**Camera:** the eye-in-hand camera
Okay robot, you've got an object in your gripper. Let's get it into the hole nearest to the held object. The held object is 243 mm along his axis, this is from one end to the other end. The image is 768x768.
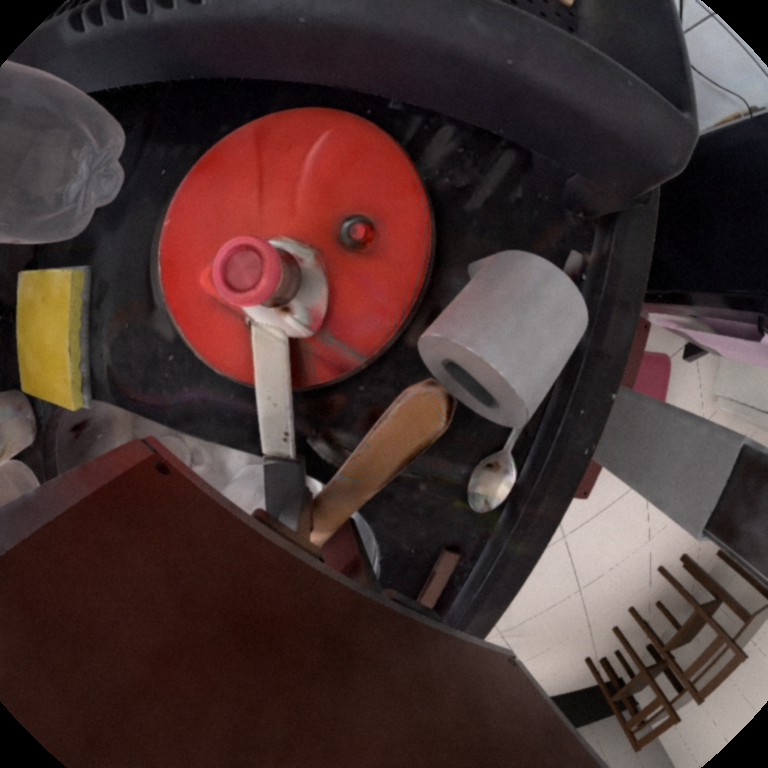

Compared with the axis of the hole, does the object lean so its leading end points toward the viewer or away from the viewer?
toward
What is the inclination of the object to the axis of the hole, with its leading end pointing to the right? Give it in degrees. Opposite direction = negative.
3
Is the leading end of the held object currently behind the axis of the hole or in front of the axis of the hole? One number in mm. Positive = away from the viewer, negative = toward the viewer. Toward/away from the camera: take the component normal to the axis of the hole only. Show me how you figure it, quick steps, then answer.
Leading end at (445,388), hole at (470,384)
Gap along the axis ≈ 5.6 mm
Pushed straight in, it lands at (452,379)
Its miss has a component of 7.6 px away from the viewer
Scale that way ≈ 0.71 px/mm
Offset = 7.6 / 0.71 = 10.7 mm
So: 10.7
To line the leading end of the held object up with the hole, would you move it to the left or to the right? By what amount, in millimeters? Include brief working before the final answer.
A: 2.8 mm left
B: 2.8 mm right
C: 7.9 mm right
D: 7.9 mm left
Leading end at (445,388), hole at (470,384)
Gap along the axis ≈ 5.6 mm
Pushed straight in, it lands at (452,379)
Its miss has a component of 17.0 px to the left
Scale that way ≈ 2.16 px/mm
Offset = 17.0 / 2.16 = 7.9 mm
So: C
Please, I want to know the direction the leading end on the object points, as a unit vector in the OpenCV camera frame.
[0.67, -0.74, -0.07]
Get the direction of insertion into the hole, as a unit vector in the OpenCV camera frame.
[0.65, -0.74, 0.18]
